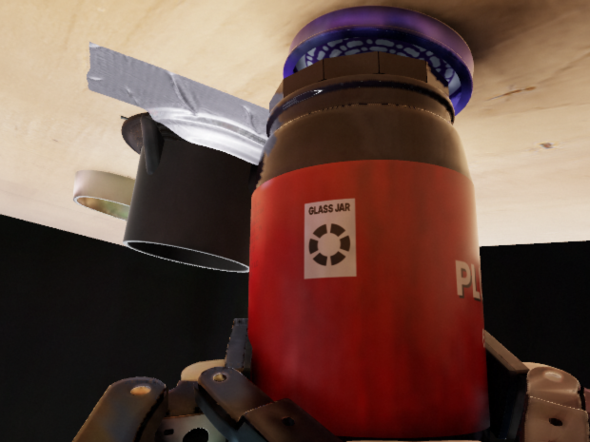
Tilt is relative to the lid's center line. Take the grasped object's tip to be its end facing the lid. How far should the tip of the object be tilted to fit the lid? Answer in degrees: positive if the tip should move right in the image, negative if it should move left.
+10°
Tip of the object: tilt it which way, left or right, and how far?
10° to the right
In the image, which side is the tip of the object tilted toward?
Left
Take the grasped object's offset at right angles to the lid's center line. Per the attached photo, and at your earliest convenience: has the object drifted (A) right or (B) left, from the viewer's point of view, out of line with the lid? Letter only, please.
B
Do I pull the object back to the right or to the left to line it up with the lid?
right
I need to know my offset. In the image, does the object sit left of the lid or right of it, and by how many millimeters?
Left of it, 5.0 mm
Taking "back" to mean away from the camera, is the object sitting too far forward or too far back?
too far forward
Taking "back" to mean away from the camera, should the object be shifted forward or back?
back
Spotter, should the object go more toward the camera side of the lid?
No
